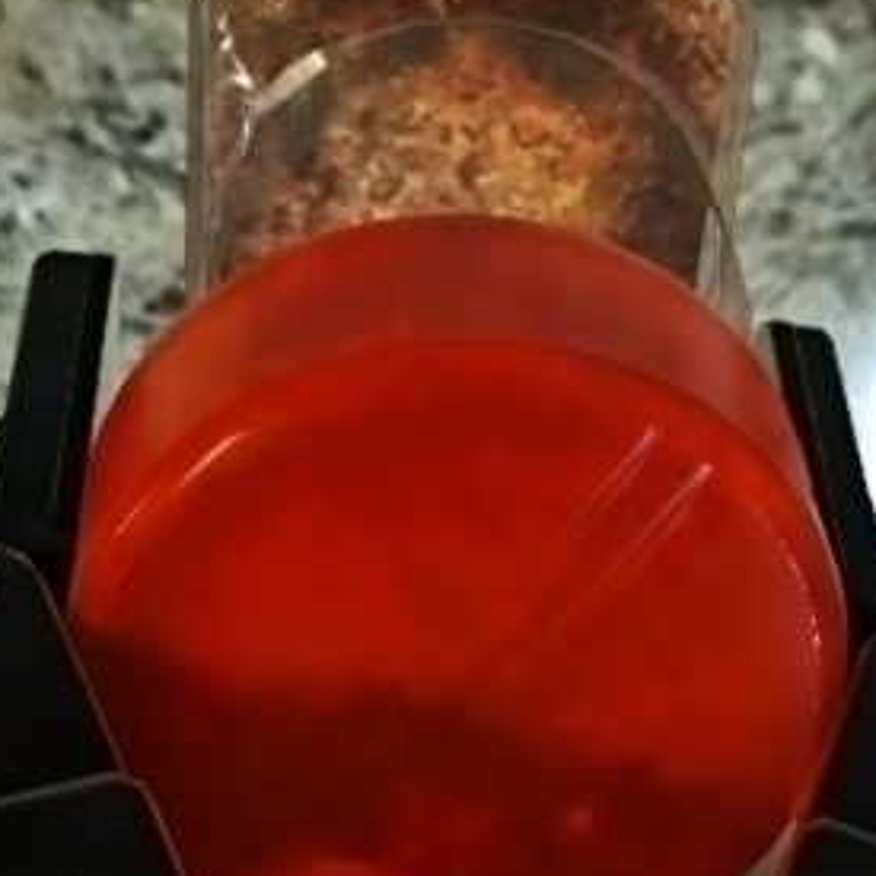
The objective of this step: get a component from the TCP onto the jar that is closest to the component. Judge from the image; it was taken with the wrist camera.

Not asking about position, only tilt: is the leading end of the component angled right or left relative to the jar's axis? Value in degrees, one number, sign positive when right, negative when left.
0
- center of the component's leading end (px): (451, 547)
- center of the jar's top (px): (482, 368)
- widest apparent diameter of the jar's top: 555 px
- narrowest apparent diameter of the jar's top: 501 px
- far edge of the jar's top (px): (504, 604)
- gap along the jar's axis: 31.7 mm
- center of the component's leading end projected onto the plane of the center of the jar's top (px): (437, 373)
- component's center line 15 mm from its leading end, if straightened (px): (459, 651)
